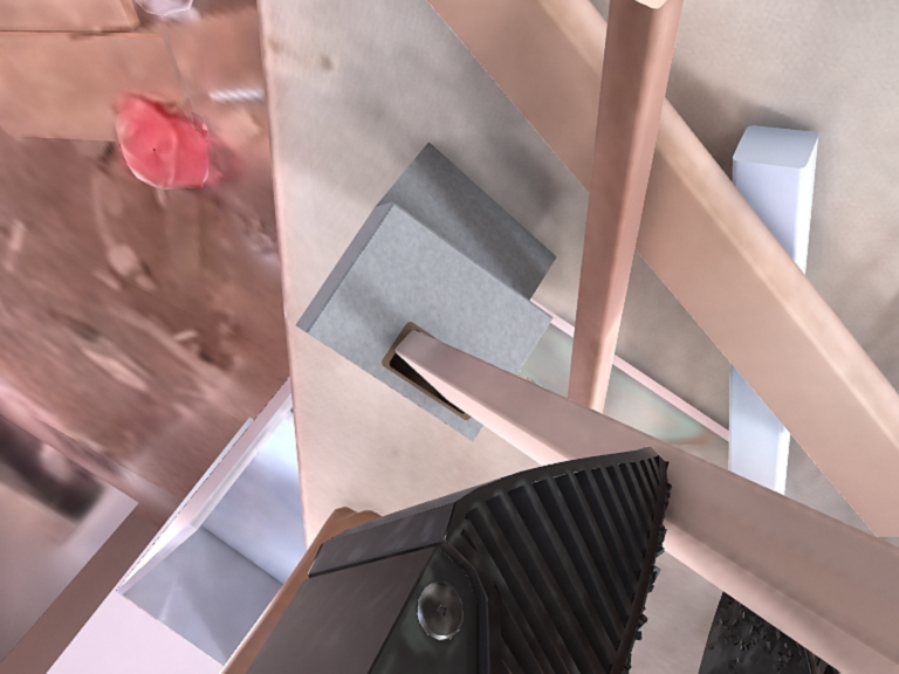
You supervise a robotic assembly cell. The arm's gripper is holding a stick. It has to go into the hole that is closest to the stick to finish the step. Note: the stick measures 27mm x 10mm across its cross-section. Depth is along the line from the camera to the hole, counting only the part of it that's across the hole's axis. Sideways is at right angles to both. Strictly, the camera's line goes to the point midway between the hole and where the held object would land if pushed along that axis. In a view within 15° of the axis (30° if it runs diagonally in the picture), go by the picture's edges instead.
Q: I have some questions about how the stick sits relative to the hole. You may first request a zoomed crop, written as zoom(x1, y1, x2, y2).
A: zoom(300, 250, 530, 480)
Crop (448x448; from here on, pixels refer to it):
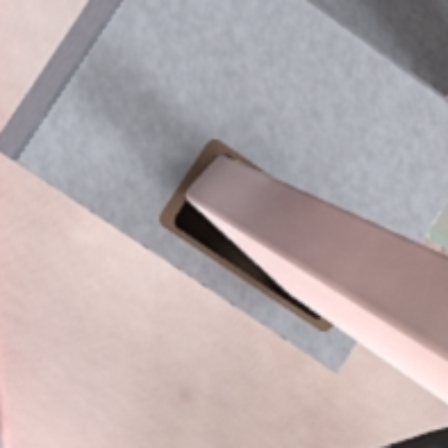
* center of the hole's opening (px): (270, 236)
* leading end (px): (257, 225)
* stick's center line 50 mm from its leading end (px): (336, 271)
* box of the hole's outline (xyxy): [170, 148, 366, 322]
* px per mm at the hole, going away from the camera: 5.5
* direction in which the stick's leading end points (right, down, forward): [-0.25, -0.10, 0.96]
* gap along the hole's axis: 0.13 cm
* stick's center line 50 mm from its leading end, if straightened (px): (342, 262)
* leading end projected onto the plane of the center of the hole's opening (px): (255, 224)
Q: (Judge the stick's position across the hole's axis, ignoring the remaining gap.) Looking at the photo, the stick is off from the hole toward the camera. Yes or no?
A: Yes
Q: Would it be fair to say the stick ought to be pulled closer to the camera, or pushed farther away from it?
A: pushed
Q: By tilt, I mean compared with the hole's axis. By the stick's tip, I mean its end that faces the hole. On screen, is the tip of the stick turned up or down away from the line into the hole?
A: up
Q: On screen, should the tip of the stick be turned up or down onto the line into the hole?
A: down
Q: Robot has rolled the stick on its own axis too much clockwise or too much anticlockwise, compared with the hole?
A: clockwise
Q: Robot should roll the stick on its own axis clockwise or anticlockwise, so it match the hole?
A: anticlockwise
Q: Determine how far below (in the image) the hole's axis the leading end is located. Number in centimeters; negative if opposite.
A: -0.09
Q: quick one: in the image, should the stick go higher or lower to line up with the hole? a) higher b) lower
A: b
